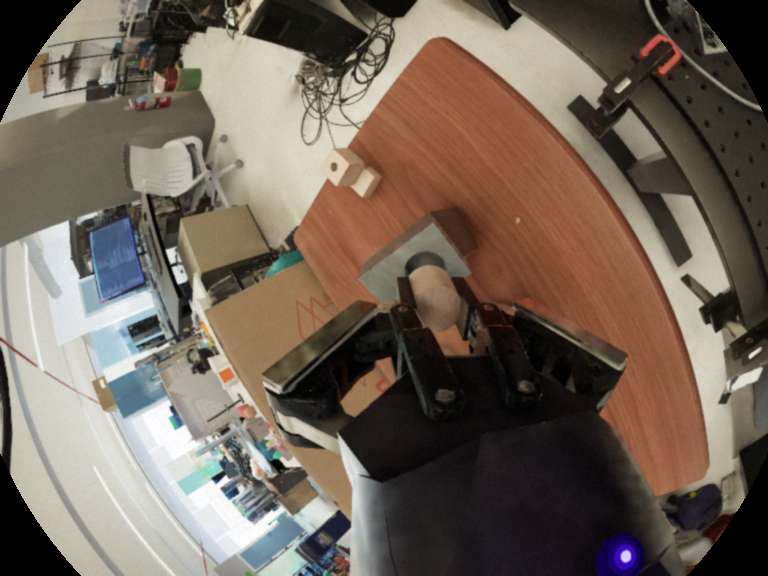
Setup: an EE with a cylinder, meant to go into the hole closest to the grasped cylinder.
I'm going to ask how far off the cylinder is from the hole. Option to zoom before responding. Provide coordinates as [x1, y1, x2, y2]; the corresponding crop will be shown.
[380, 220, 480, 320]
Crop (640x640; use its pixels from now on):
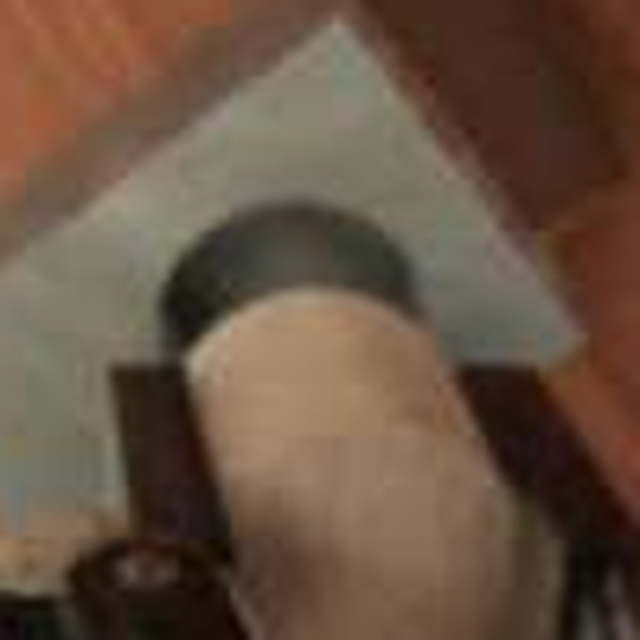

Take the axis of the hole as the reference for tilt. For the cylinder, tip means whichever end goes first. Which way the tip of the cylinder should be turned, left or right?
It should be turned to the right.

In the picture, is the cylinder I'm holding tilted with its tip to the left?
Yes
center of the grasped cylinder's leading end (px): (309,425)
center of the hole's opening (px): (292,328)
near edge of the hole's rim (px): (271,200)
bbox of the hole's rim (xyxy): [156, 200, 428, 449]
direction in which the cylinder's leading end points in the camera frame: [-0.02, -0.42, 0.91]
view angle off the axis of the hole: 23 degrees
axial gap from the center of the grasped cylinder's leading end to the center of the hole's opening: 23.7 mm
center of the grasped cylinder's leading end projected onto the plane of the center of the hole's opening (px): (294,331)
